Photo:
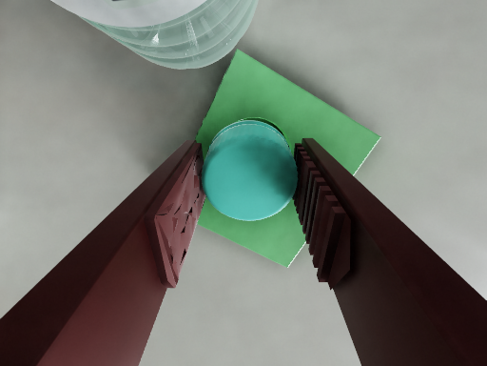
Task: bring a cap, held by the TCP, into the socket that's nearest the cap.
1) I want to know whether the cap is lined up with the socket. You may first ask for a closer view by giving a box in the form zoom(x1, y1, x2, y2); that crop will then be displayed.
zoom(160, 50, 330, 220)
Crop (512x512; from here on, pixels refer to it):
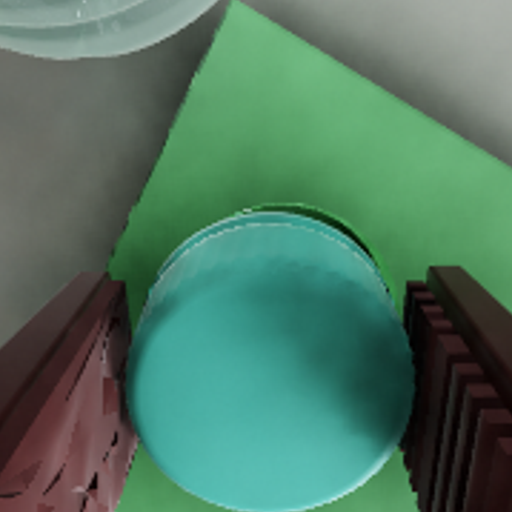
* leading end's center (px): (268, 339)
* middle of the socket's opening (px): (283, 325)
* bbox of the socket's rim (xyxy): [167, 203, 400, 435]
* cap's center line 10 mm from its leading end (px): (268, 374)
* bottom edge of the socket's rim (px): (281, 435)
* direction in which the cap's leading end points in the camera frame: [0.01, -0.50, 0.87]
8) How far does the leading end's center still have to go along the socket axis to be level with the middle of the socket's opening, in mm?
Hard to tell from nearly end-on: roughly 6 to 17 mm. A look from the side would settle it.
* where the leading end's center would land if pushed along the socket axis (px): (267, 326)
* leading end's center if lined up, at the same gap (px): (285, 337)
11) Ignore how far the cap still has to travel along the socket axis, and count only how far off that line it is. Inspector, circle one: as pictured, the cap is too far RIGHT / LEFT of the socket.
Left
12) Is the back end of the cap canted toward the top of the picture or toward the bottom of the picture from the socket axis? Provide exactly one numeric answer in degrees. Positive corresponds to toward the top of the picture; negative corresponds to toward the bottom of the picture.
-14
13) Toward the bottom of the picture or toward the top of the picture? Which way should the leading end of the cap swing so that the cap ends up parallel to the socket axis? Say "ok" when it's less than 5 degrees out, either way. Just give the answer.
down
